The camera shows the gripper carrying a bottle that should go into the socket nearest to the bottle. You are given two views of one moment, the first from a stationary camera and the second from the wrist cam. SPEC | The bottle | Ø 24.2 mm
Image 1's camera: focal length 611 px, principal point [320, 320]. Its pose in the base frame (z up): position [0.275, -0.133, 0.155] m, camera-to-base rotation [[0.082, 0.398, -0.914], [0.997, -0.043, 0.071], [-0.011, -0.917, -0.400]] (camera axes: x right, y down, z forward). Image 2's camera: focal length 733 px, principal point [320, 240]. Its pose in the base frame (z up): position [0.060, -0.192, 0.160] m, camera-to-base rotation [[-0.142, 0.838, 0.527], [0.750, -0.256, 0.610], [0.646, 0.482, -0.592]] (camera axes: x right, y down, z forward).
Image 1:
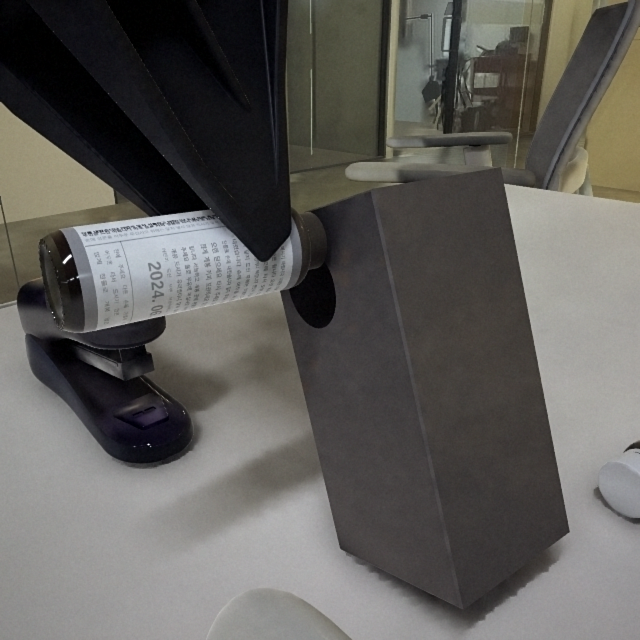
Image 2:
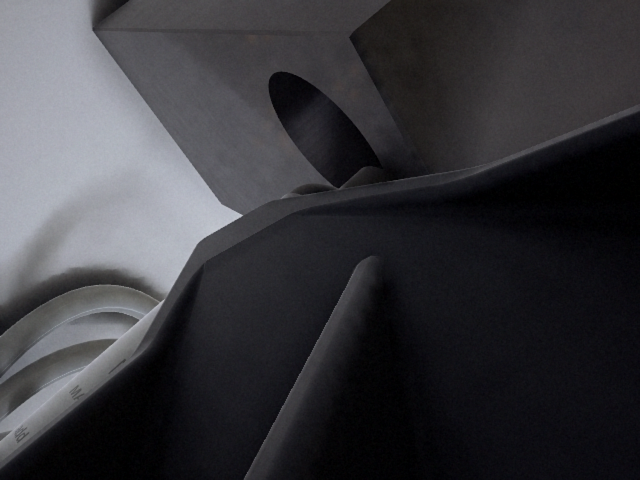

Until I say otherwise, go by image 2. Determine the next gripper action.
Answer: Tilt the bottle's back end 2° further from the camera, pivoting on its leading end. Shift the bottle 14.2 mm toward the top of the picture and 7.5 mm further from the camera. Then guide it straight in.
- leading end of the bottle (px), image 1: [311, 240]
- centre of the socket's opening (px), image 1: [310, 287]
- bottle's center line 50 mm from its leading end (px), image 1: [138, 270]
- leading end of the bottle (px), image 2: [400, 212]
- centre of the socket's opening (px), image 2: [327, 143]
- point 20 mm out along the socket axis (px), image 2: [225, 232]
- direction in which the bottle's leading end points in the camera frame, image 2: [0.71, -0.64, 0.29]
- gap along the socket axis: 1.6 mm
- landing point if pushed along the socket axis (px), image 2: [408, 205]
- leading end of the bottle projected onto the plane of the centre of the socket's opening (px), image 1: [315, 239]
